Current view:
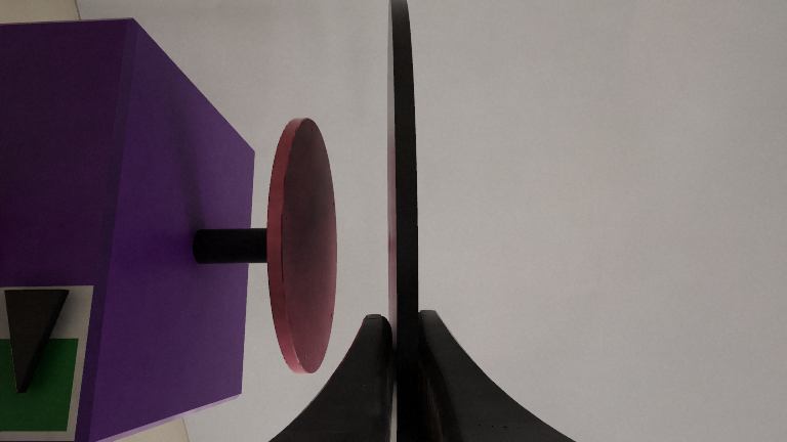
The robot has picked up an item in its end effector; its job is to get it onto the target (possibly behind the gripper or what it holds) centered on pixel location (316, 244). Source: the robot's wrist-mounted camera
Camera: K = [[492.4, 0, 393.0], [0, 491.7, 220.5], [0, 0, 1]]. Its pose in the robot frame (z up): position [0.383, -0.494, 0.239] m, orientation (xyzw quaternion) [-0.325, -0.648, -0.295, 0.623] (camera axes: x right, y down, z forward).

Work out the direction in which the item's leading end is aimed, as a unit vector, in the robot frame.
[0.03, -0.07, -1.00]
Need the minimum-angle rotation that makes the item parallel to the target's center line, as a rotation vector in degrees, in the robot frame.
[4, 2, 0]
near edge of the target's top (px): [281, 245]
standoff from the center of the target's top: 0.0249 m
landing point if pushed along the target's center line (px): [316, 242]
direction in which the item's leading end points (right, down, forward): [-1.00, 0.01, -0.02]
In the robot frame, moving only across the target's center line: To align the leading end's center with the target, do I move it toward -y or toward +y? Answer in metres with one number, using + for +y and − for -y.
0.0006
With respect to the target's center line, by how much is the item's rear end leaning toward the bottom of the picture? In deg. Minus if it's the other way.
1
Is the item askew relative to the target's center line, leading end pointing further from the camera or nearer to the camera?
nearer
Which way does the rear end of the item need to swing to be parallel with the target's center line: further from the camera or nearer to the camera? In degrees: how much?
nearer, 4°
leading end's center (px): [390, 240]
